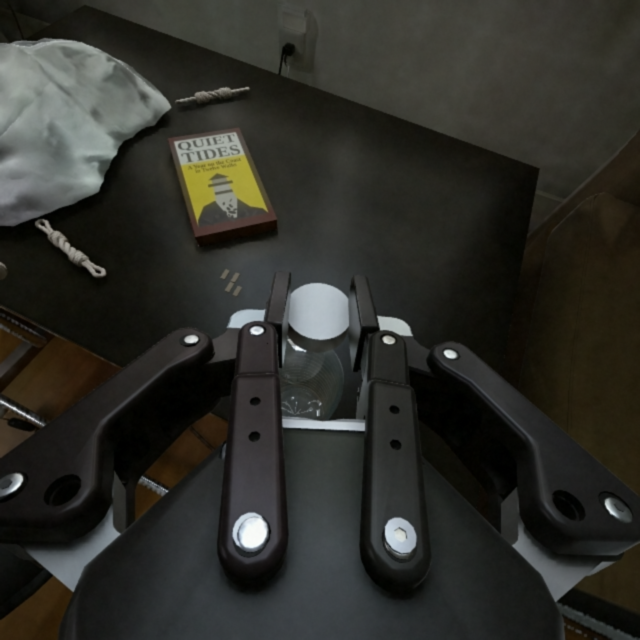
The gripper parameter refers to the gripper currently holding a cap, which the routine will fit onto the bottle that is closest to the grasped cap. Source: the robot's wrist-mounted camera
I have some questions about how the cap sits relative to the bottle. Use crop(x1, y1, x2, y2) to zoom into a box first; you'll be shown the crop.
crop(230, 260, 360, 390)
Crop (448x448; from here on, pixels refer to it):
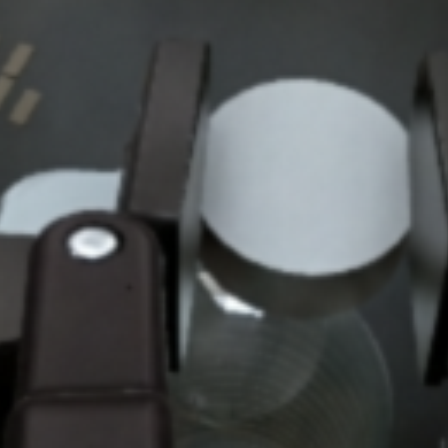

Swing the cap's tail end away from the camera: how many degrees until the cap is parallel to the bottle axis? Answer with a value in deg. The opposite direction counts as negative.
-7

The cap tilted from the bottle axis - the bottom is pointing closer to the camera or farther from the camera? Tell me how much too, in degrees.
Closer, 7°

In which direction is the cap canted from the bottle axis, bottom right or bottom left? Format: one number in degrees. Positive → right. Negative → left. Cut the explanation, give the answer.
0

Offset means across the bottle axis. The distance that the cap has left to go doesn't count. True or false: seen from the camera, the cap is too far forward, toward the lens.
False

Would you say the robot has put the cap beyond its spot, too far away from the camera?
Yes

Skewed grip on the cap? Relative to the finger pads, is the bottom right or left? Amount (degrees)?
Left, 1°
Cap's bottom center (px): (298, 221)
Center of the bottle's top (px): (240, 319)
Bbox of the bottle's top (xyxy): [153, 240, 326, 403]
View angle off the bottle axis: 20°
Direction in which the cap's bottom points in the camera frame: [-0.09, 0.53, 0.84]
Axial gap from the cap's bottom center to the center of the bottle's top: 17.2 mm
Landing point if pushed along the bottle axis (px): (290, 269)
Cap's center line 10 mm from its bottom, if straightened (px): (304, 188)
